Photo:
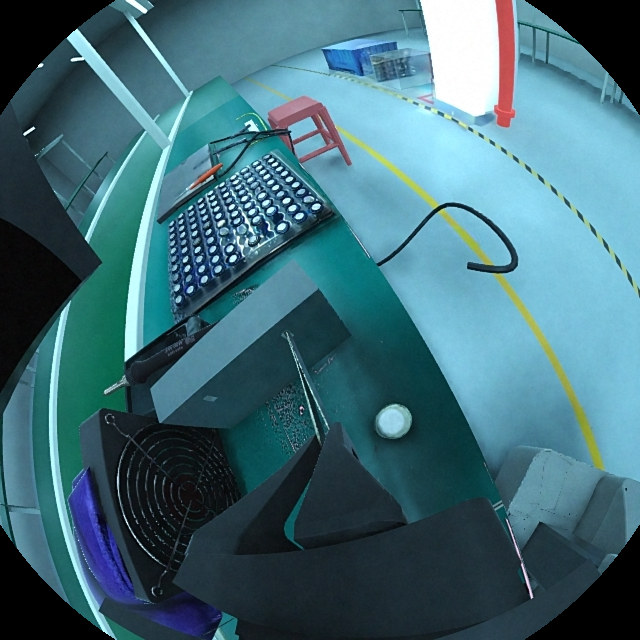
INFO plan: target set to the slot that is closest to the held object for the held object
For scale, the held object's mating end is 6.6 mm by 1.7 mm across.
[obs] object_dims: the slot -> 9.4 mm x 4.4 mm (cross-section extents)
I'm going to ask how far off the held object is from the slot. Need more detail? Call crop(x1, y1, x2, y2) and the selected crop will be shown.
crop(240, 310, 340, 410)
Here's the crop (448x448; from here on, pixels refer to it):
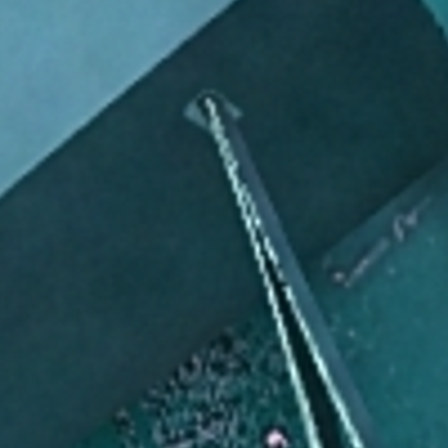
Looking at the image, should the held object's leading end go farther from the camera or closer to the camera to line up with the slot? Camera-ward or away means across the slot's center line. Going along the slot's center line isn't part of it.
Farther
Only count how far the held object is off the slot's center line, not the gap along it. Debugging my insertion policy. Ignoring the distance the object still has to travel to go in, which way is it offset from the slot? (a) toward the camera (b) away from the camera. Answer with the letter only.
a
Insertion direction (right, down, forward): [-0.54, -0.69, 0.49]
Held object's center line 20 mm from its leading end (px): [271, 251]
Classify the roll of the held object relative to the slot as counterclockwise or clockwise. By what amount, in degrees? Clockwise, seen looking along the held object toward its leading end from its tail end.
Hard to tell from this view: probably between 25° clockwise and 15° counterclockwise. A closer look or another angle would help.
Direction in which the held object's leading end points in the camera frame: [-0.36, -0.80, 0.47]
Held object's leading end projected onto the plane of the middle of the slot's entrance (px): [198, 80]
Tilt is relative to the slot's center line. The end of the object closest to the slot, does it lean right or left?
It leans right.
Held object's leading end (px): [217, 107]
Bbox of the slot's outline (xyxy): [187, 91, 238, 132]
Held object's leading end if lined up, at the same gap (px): [230, 139]
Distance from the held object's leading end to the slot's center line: 8 mm
